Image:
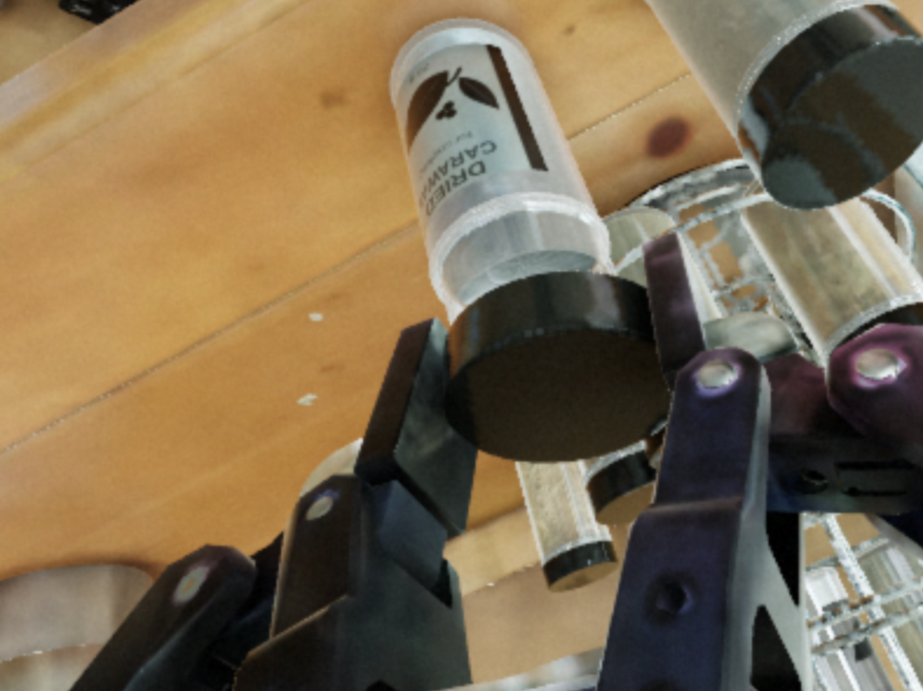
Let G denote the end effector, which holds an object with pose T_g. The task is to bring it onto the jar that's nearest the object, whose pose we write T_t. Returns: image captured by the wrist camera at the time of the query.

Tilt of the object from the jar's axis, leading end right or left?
Right
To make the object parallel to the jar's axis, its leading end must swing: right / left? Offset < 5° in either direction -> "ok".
Left
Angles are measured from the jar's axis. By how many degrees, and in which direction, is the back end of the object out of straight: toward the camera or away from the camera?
6°, toward the camera
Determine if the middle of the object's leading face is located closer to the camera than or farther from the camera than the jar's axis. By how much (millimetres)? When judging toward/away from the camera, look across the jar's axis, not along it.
17 mm closer
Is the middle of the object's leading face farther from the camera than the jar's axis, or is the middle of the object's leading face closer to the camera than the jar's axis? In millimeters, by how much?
17 mm closer
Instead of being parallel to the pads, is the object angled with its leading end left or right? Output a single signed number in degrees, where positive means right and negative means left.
0
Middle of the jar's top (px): (537, 306)
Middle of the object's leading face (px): (564, 350)
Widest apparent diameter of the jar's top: 174 px
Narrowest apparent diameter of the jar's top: 103 px
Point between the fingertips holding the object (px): (559, 315)
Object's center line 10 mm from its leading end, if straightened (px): (578, 394)
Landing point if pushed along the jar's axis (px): (533, 258)
